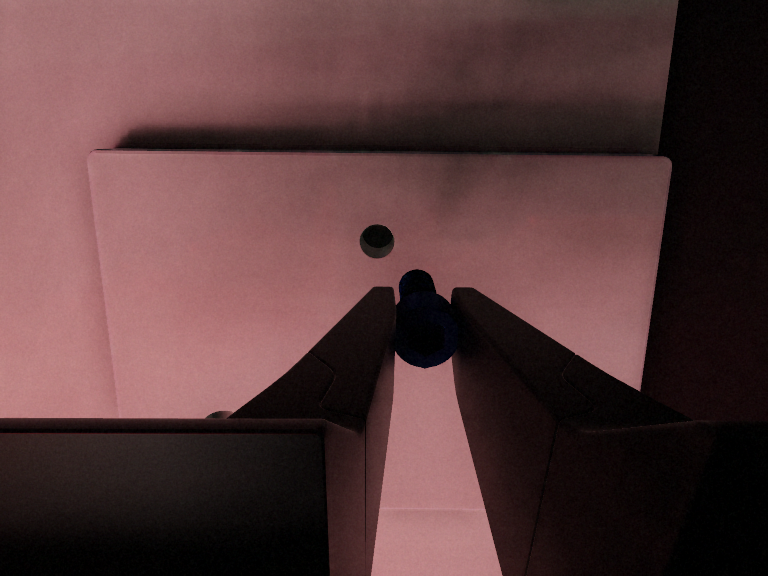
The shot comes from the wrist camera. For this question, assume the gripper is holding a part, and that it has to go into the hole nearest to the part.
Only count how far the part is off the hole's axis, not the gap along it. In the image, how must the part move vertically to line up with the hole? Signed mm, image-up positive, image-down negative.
+6.4 mm

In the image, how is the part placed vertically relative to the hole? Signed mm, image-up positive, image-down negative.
-6.4 mm

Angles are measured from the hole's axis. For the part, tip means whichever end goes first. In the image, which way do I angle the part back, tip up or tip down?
Tip down

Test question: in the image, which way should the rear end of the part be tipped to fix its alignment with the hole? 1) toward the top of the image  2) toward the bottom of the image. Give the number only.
1

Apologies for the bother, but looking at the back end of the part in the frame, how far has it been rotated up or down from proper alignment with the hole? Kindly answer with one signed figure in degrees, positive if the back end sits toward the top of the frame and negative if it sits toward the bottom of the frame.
-5°

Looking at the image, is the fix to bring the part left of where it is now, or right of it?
The fix is to bring it left.

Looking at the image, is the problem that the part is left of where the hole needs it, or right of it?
It's right of it.
